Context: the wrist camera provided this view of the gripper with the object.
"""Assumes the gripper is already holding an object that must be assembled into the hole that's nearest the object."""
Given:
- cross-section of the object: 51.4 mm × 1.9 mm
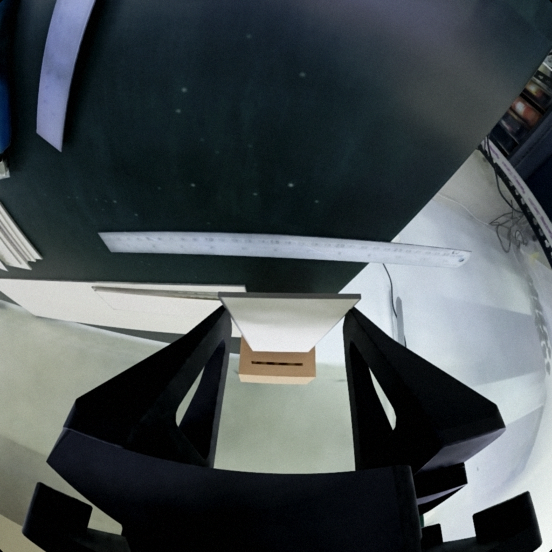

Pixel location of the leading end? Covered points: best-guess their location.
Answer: (280,350)
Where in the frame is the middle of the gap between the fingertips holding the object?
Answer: (287,316)
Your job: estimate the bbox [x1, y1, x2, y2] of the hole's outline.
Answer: [251, 361, 302, 365]
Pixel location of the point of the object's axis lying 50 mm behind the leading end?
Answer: (282,343)
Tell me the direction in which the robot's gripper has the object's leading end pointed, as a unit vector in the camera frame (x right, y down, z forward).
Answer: [0.00, 0.39, 0.92]
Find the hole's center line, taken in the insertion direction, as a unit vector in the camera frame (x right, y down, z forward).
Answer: [-0.08, 0.51, 0.85]
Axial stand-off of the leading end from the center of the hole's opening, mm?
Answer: Can't tell exactly when looking along the axis: roughly 8 to 37 mm. A side view would settle it.
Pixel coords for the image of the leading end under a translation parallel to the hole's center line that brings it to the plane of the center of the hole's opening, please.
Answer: (278,357)
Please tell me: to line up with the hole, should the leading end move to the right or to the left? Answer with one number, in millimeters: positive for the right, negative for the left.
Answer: -1.1
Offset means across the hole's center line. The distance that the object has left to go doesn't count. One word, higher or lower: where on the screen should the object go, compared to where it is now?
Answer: lower
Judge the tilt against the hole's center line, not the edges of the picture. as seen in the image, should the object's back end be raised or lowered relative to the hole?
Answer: it should be raised.
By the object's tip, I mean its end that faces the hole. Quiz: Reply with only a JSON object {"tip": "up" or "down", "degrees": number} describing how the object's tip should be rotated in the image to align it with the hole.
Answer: {"tip": "down", "degrees": 8}
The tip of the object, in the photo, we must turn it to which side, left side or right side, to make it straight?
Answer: left
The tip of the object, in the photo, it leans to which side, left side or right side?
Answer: right
